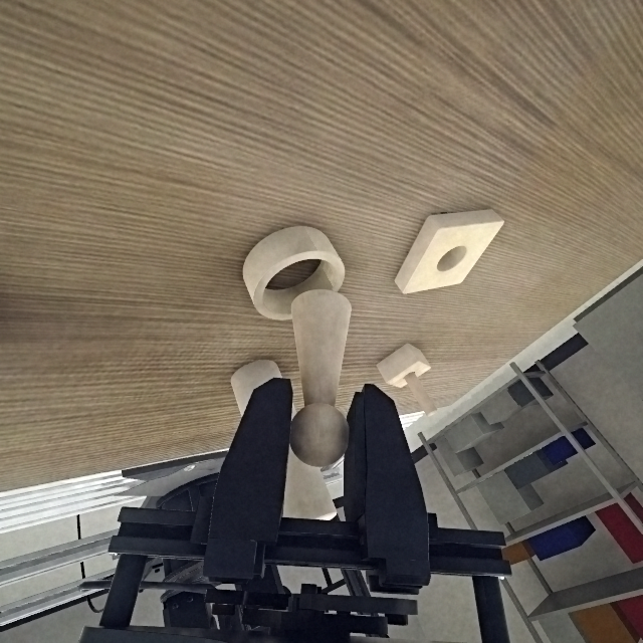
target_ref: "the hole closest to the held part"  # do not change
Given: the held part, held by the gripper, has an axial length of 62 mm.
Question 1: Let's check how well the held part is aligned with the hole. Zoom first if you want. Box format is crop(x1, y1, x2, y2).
crop(200, 250, 490, 540)
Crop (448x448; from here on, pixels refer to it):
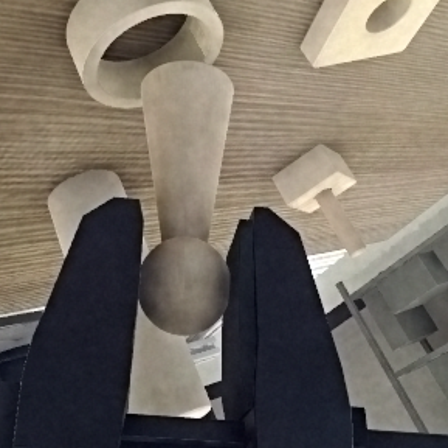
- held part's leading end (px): [187, 90]
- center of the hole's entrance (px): [155, 60]
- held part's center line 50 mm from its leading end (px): [184, 275]
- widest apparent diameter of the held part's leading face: 93 px
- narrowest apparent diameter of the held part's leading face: 58 px
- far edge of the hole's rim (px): [171, 89]
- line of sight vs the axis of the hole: 53.2 degrees
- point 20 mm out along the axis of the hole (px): [184, 116]
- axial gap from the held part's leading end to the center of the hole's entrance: 13.0 mm
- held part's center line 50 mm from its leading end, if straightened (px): [276, 261]
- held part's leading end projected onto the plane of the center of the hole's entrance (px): [168, 54]
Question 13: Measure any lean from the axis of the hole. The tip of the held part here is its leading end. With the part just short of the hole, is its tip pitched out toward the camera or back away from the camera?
Back away from the camera
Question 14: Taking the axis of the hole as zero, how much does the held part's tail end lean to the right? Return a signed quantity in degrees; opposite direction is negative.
-22.1
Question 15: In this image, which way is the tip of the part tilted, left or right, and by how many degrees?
Right, 22.1 degrees
